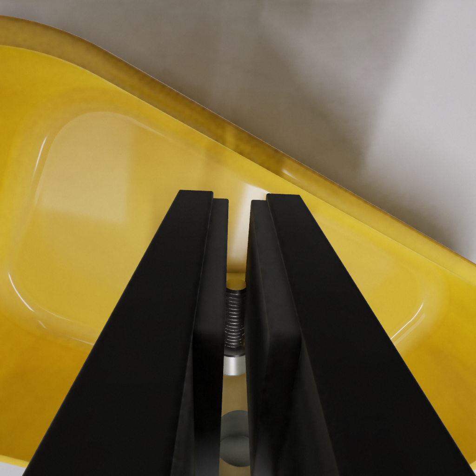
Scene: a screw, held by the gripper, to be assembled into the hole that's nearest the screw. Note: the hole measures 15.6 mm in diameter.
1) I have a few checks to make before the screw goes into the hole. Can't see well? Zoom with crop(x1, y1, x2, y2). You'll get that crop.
crop(90, 206, 360, 476)
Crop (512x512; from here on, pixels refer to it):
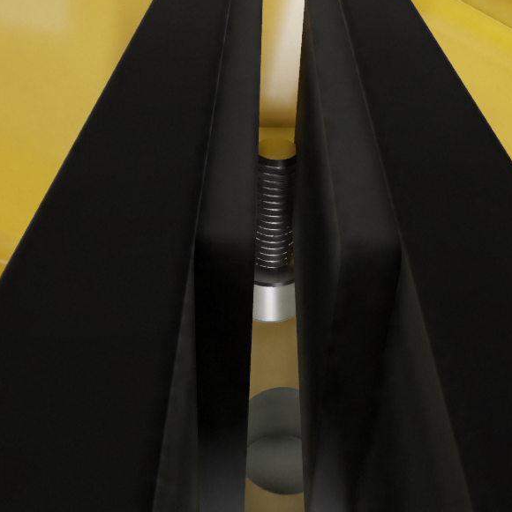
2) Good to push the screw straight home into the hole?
No. Swing the screw's back end 5° closer to the camera, pivoting on its leading end. Move the screw 3.6 mm right. Then guide it straight in.
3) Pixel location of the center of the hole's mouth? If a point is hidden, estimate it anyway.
[285, 436]
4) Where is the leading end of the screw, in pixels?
[268, 295]
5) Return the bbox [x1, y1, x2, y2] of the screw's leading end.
[229, 268, 307, 325]
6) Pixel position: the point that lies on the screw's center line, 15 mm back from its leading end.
[274, 192]
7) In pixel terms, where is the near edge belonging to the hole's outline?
[282, 494]
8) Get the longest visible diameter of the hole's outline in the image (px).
109
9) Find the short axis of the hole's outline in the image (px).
105
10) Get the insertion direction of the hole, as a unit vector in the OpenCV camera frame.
[-0.05, 0.89, 0.46]
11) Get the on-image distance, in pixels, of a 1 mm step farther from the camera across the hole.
6.9
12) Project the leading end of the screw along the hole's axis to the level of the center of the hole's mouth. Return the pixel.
[260, 440]
